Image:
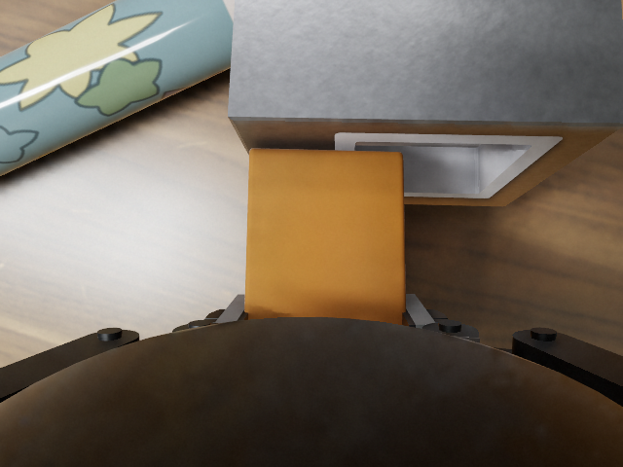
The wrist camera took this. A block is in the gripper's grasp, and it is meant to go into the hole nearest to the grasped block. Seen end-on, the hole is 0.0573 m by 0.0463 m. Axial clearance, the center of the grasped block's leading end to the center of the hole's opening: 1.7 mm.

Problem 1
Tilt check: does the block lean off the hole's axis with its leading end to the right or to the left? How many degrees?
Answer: 0.1° right

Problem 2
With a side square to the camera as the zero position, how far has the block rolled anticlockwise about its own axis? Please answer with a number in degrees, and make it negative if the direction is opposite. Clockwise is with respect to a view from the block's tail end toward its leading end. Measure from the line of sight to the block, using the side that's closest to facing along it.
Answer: 1.2

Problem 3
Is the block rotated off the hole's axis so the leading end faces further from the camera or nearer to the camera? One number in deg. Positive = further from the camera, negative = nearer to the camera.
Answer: 0.6

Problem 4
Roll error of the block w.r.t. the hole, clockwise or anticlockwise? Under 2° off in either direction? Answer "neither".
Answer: neither
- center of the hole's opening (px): (426, 171)
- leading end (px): (326, 174)
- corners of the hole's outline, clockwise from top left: (355, 141), (533, 144), (478, 194), (350, 191)
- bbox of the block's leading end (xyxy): [248, 145, 404, 195]
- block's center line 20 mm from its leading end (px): (324, 236)
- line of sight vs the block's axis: 74.5°
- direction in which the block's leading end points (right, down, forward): [0.04, -0.99, 0.16]
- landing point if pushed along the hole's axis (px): (327, 168)
